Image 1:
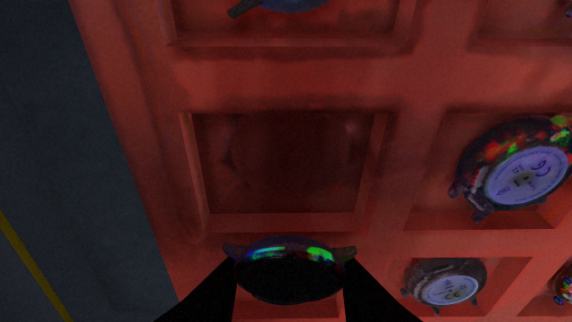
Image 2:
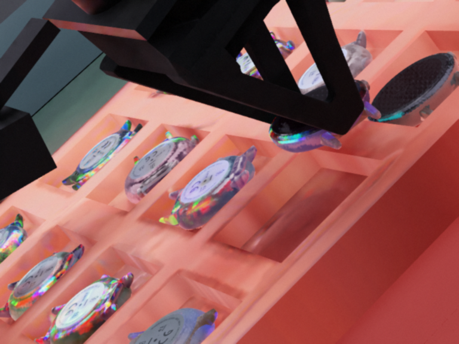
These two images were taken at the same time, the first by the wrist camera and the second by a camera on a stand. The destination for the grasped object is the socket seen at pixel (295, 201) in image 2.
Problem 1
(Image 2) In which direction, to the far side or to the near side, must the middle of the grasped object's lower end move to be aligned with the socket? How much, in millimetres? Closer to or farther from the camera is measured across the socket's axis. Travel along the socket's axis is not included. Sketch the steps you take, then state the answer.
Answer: Image 2: leading end at [327, 129], socket at [295, 201]
Image 1: leading end at [290, 256], socket at [282, 181]
Let g be the gap along the axis, d the offset away from image 2's camera, and s the offset to the right in image 2
s ≈ 28.0 mm
In image 2 it looks 14.0 mm out along the axis: 0.93 g + 0.37 d - 0.01 s = 14.0
In image 1 it looks 2.8 mm across the axis (right is positive): 0.96 d - 0.29 s = 2.8
Solving: g = 10.8 mm, d = 11.4 mm
Answer: Near side, 11.4 mm
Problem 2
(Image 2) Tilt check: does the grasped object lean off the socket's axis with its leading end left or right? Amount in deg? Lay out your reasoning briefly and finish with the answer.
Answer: Leading end at [327, 129]
10 mm back along its center line: [316, 108]
If it were straight, that would be at [312, 110]
The difference has a component of 4.4 px right
At about 2.54 px/mm, that's 4.4 / 2.54 = 1.7 mm
Its back end leans asin(1.7 / 10) = 10° that way, so its leading end points left
Answer: Left, 10°
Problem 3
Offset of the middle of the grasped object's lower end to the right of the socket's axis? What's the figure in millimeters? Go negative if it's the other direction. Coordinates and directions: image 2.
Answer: 28.0
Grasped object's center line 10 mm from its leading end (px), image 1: [288, 280]
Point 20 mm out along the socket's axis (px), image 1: [282, 220]
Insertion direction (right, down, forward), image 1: [-0.01, -0.56, 0.83]
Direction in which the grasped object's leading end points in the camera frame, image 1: [0.05, -0.69, 0.73]
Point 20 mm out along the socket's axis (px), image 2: [264, 165]
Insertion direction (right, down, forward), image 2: [0.61, 0.72, 0.33]
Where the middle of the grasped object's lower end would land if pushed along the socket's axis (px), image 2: [343, 149]
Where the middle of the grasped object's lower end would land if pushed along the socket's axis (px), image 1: [289, 235]
